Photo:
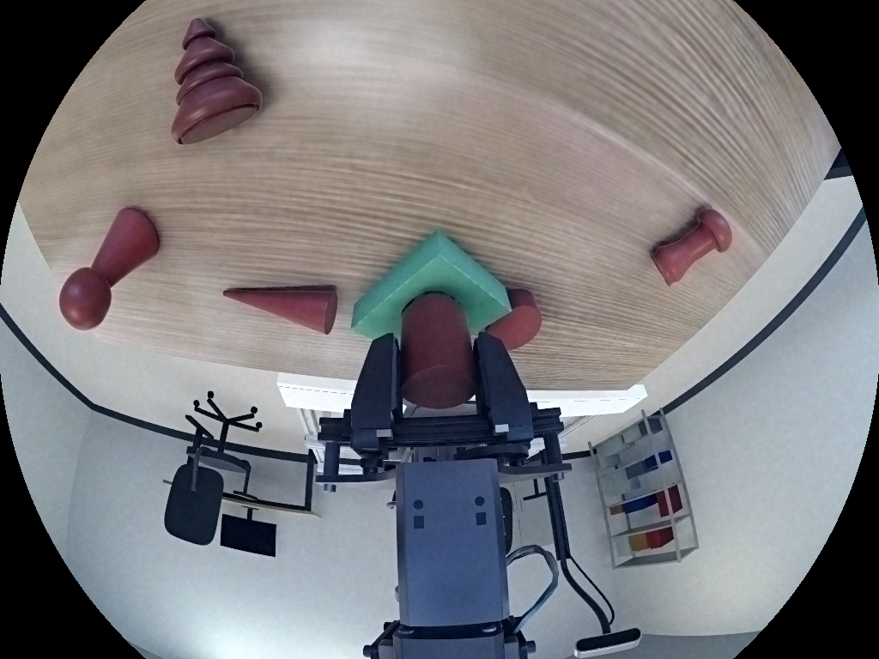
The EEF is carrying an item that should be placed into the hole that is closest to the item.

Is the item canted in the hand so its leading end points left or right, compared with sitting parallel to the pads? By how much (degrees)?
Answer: Left, 2°

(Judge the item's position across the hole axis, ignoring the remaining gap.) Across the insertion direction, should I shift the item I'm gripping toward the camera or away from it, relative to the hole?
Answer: I should shift it away from the camera.

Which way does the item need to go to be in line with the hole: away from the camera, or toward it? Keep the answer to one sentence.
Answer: It needs to go away from the camera.

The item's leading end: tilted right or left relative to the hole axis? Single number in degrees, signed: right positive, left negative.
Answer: 0

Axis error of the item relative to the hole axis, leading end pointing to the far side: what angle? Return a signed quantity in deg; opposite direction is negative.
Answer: +1
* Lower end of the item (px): (435, 320)
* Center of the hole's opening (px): (434, 319)
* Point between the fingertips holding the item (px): (436, 344)
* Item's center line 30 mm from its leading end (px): (440, 371)
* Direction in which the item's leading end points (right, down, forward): [-0.08, -0.78, 0.62]
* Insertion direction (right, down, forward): [-0.07, -0.79, 0.61]

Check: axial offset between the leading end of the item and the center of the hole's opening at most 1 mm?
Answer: No
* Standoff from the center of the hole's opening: 6 mm
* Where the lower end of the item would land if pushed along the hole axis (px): (434, 311)
